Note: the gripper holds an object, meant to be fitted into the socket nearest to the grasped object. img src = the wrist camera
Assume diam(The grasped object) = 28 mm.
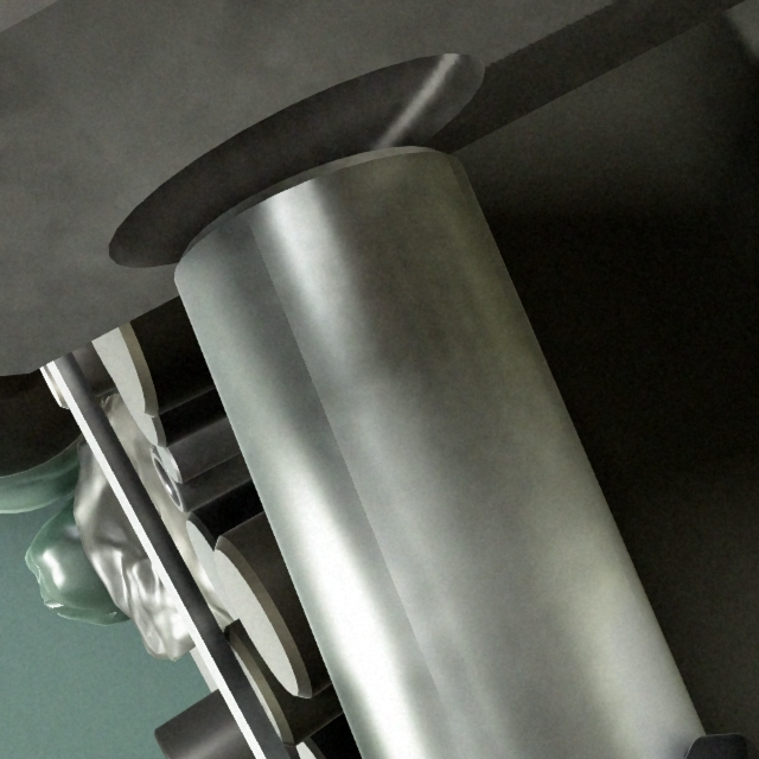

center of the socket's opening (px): [301, 172]
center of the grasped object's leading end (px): [316, 218]
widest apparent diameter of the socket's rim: 417 px
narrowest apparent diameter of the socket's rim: 104 px
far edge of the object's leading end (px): [332, 251]
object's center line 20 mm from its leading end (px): [398, 419]
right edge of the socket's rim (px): [483, 79]
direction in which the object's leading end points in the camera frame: [-0.38, -0.92, 0.08]
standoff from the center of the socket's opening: 1.9 mm
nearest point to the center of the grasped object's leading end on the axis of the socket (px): [312, 194]
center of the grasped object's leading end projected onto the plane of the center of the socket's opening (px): [306, 199]
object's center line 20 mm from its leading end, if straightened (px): [414, 411]
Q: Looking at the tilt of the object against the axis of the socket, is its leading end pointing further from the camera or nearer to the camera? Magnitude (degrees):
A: 6.1° further
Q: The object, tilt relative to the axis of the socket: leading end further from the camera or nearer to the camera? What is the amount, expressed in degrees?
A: 6.1° further
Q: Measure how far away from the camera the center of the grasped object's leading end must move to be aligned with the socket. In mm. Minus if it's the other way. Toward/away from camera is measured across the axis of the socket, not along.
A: -10.0
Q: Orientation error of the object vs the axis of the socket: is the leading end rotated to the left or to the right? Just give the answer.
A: right
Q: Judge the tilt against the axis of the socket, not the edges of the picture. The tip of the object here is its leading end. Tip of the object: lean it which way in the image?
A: Left
